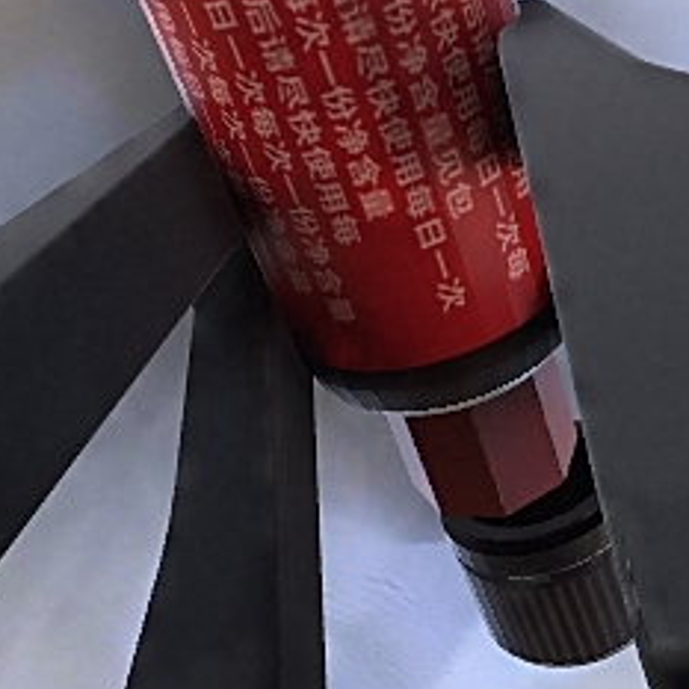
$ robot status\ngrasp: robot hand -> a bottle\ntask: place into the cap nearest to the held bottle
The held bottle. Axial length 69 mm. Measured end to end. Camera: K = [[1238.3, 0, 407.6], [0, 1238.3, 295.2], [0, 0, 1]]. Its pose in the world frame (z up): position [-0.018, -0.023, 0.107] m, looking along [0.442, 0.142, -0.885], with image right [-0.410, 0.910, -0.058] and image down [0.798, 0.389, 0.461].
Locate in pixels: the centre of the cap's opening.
[532, 476]

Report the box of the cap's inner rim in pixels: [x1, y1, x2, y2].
[459, 429, 608, 528]

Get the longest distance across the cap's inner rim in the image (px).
156

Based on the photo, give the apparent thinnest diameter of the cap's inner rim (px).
90

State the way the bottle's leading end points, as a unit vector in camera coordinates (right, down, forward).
[0.30, 0.81, 0.51]

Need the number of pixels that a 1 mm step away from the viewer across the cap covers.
5.9

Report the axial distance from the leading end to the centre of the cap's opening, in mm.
7.7

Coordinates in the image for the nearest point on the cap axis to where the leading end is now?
[509, 413]

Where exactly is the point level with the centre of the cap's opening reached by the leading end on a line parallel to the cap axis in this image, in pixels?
[520, 524]

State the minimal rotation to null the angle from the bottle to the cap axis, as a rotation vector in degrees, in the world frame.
[4, -4, 3]

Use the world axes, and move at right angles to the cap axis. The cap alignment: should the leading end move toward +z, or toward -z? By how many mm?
6.9 mm -z

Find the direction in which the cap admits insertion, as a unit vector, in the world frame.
[0.72, 0.69, 0.00]

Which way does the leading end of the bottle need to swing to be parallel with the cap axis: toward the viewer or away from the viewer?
Toward

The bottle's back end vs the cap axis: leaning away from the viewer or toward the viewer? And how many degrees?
6 degrees toward

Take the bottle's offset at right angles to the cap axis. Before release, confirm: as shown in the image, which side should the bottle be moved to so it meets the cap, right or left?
Right

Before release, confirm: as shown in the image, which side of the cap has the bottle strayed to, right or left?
Left

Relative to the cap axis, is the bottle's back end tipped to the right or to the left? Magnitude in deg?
1 degree right

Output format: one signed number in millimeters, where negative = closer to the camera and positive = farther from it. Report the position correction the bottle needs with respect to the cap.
6.5

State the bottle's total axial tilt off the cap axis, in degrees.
6
